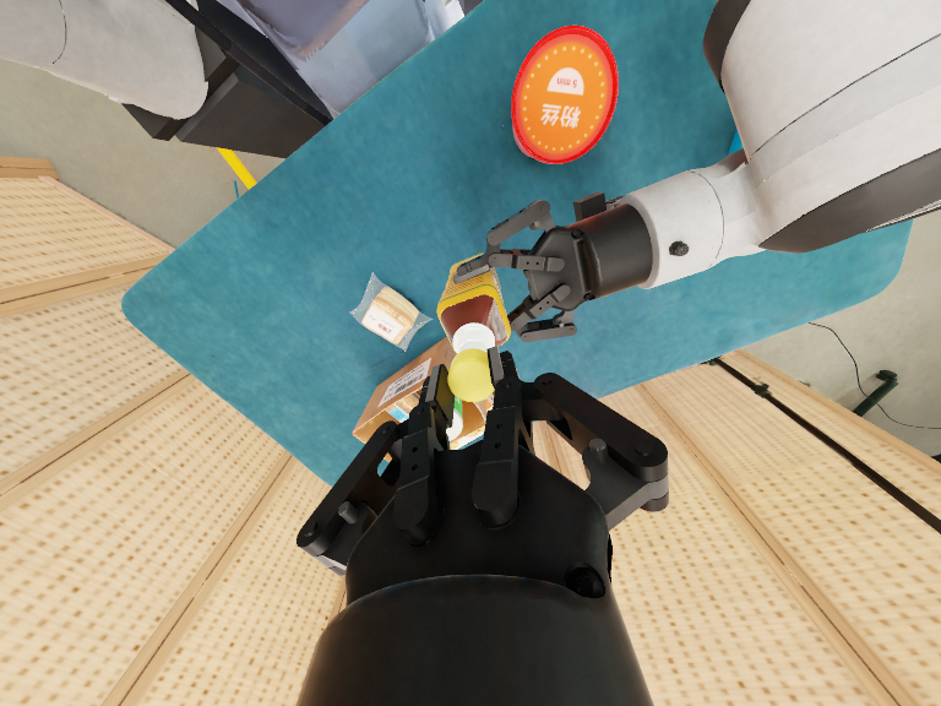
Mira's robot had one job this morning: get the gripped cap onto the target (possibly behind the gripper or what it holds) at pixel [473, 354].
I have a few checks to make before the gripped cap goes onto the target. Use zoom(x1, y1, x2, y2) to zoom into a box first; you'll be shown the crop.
zoom(400, 300, 530, 430)
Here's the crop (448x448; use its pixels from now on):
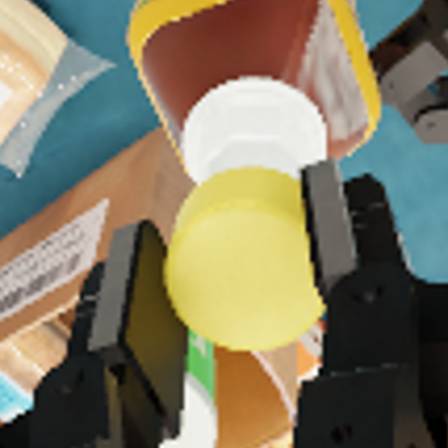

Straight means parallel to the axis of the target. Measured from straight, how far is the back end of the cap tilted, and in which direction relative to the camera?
8°, toward the camera

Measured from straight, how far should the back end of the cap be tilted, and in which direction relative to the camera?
8°, away from the camera

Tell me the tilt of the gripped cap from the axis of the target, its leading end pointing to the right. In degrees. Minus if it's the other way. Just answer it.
3

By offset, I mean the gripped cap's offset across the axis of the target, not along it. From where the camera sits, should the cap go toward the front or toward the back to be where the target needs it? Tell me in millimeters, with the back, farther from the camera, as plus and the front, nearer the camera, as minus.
-2 mm

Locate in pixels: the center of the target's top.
[253, 185]

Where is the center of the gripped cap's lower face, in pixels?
[253, 239]

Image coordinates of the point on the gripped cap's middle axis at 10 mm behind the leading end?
[250, 262]

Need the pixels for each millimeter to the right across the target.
4.7

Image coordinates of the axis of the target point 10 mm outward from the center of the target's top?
[253, 210]

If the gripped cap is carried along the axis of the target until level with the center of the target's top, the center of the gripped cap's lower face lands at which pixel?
[254, 193]

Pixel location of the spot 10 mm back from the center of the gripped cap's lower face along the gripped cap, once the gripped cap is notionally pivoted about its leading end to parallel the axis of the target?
[253, 269]

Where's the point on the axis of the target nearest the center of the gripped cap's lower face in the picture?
[253, 230]
